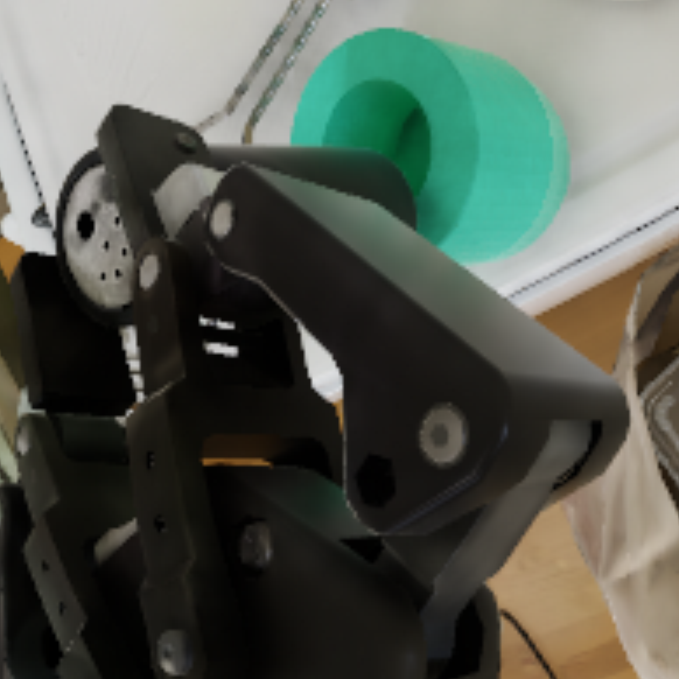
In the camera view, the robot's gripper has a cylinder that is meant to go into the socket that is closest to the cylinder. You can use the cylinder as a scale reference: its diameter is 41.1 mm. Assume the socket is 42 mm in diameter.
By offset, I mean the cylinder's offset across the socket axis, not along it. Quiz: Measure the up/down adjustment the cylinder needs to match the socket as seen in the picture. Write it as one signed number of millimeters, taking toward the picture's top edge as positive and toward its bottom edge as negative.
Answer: +19.8 mm
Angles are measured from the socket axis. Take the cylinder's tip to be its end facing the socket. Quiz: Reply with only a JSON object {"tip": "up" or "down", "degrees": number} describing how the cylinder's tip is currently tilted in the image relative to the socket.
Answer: {"tip": "up", "degrees": 2}
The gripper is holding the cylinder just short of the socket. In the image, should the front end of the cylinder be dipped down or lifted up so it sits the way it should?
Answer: down
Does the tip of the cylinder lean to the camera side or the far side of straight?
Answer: It leans to the far side, by 8°.
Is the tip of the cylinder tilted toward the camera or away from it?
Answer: away
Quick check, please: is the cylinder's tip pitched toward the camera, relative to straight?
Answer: No
